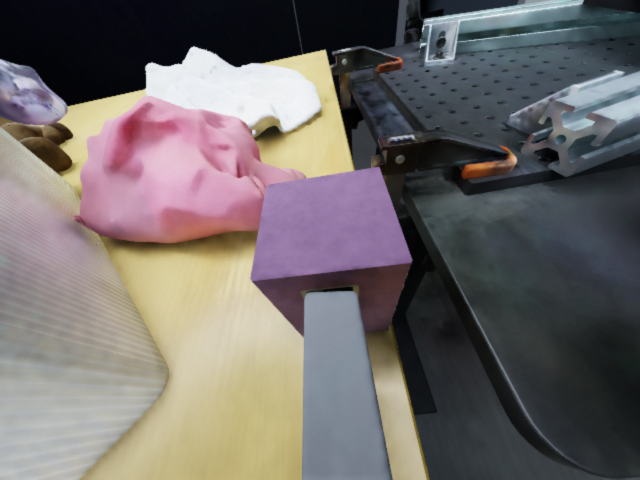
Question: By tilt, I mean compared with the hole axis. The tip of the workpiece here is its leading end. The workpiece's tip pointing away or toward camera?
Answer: away
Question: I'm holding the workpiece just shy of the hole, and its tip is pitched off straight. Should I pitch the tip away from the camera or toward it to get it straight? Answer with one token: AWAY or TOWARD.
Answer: TOWARD
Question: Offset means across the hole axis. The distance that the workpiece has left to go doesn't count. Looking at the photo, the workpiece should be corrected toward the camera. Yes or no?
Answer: No
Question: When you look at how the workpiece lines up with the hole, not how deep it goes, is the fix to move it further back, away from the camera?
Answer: Yes
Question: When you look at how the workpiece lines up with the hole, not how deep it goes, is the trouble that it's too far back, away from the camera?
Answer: No
